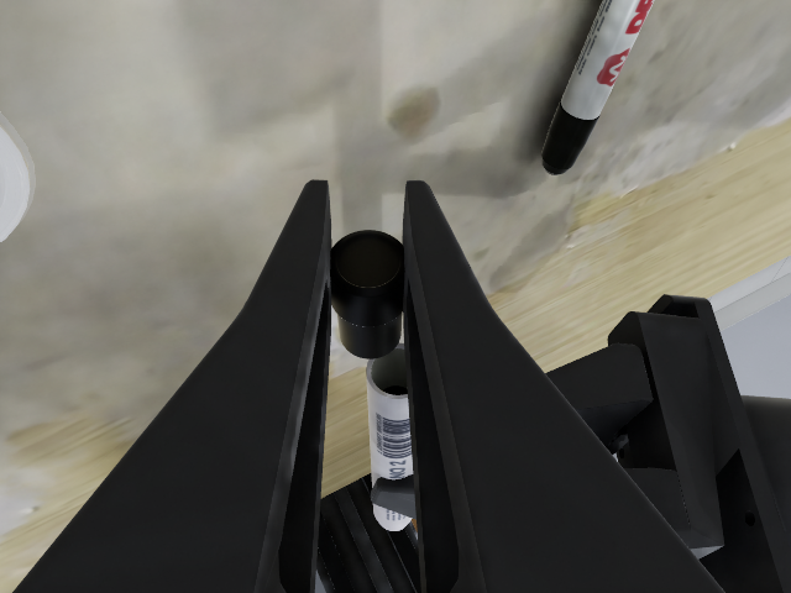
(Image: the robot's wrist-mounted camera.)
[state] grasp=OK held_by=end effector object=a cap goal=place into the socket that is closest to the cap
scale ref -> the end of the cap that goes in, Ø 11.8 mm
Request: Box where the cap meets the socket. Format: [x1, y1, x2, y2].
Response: [210, 190, 470, 450]
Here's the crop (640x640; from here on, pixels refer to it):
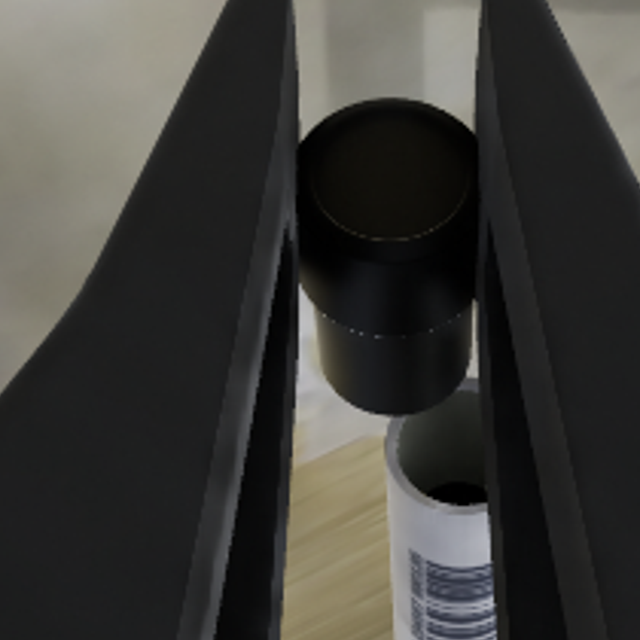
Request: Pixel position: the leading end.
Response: [395, 352]
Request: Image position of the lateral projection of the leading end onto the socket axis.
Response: [467, 310]
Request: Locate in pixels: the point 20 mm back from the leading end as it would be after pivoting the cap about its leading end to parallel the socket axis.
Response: [389, 199]
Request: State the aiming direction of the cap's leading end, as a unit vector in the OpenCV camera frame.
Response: [-0.02, 0.53, 0.84]
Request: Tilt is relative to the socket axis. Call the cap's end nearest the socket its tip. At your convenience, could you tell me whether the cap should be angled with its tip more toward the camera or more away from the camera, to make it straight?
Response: Toward
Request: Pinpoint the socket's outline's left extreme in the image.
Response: [395, 443]
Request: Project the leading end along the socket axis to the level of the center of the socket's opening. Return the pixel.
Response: [400, 481]
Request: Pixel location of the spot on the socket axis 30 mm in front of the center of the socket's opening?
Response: [469, 254]
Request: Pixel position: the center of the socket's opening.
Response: [463, 443]
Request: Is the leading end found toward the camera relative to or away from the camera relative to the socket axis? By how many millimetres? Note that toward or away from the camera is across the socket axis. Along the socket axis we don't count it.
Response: Toward, 4 mm
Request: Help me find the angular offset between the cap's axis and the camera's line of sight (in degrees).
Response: 29 degrees
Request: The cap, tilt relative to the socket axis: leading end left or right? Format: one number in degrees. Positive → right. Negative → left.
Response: 0
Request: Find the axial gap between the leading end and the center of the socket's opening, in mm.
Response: 22 mm
